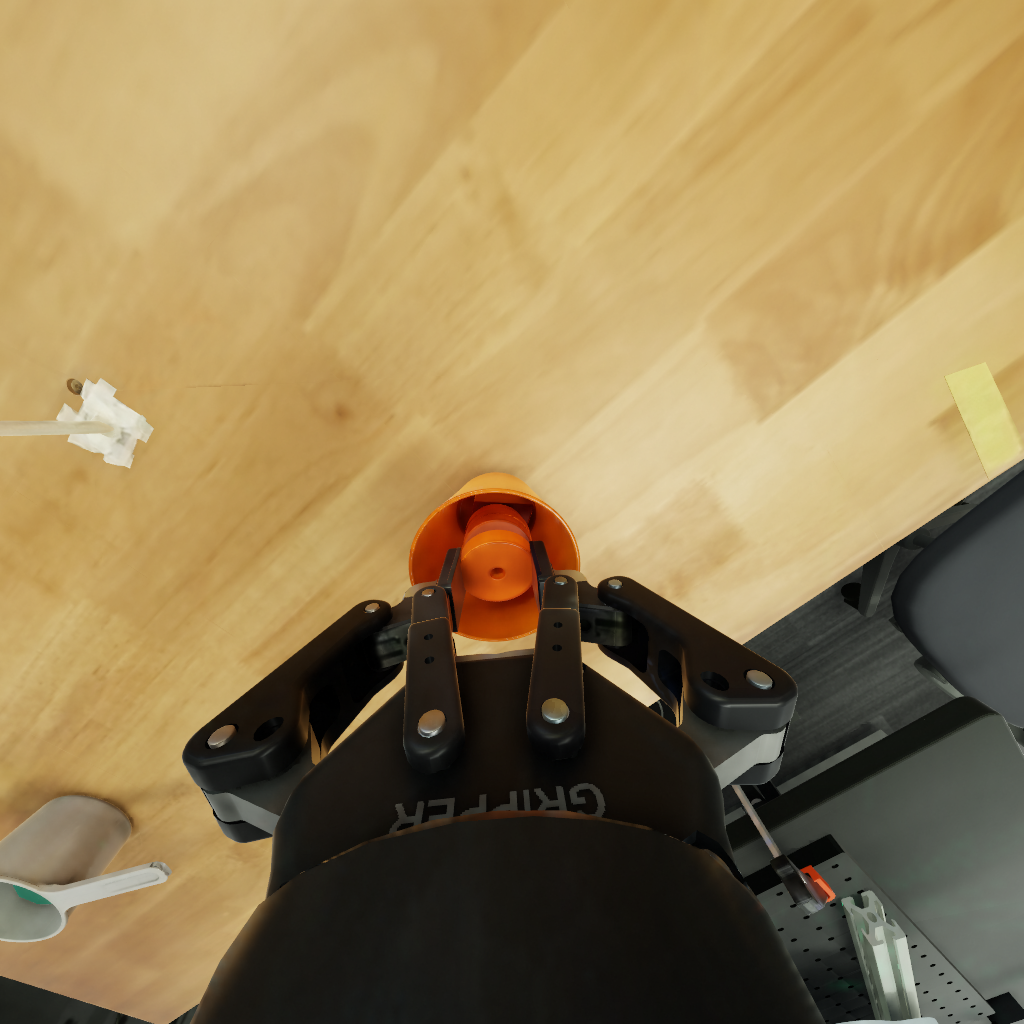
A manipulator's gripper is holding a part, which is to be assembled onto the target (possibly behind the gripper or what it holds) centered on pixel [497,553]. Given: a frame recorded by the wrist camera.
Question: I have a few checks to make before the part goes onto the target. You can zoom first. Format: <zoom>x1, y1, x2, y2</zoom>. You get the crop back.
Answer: <zoom>430, 500, 560, 630</zoom>
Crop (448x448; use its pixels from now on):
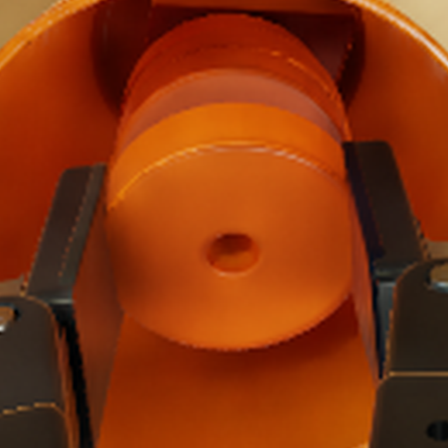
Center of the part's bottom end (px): (232, 206)
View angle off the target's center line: 26 degrees
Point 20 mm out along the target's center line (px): (232, 250)
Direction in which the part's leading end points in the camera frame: [-0.06, -0.52, 0.85]
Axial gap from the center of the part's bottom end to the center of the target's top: 7.4 mm
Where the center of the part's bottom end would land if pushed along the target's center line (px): (232, 184)
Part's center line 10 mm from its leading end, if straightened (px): (232, 241)
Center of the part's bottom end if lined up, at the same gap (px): (233, 207)
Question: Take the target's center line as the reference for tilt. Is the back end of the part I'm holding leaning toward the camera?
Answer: No.
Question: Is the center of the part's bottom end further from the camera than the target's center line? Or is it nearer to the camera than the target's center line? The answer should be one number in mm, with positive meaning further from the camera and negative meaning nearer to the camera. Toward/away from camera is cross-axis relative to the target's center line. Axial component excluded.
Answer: -0.1
